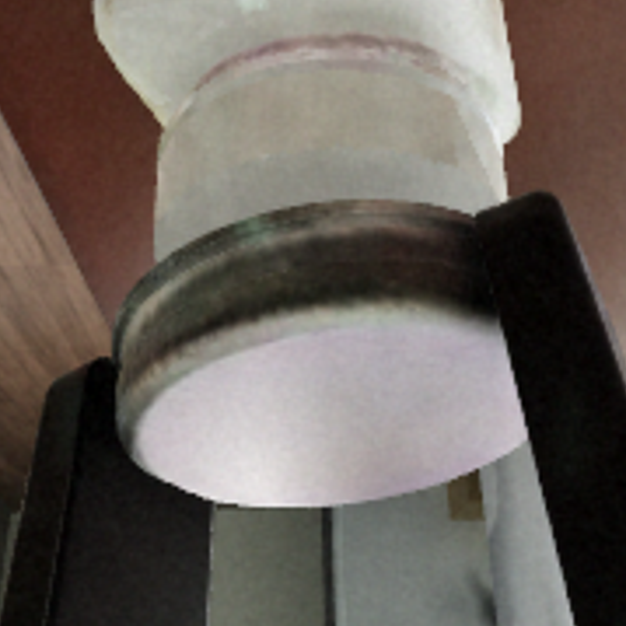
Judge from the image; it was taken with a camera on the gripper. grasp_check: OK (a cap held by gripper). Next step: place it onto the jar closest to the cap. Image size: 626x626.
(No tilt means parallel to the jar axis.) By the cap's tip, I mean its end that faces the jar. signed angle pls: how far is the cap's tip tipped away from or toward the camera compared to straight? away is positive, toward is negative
+7°
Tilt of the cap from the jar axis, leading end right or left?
Left
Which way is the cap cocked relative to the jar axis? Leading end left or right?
Left
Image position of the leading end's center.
[332, 337]
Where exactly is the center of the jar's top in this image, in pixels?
[332, 256]
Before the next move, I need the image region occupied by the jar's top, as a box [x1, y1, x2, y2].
[154, 147, 509, 329]
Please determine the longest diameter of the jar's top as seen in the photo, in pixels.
356 px
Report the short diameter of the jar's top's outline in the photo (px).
182 px
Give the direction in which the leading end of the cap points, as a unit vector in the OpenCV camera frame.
[-0.10, -0.84, 0.53]
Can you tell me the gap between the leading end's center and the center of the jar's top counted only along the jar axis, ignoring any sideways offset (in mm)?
9.9 mm
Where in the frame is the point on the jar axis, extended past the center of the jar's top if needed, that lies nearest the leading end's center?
[335, 338]
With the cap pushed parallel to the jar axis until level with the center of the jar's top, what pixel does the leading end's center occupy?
[329, 254]
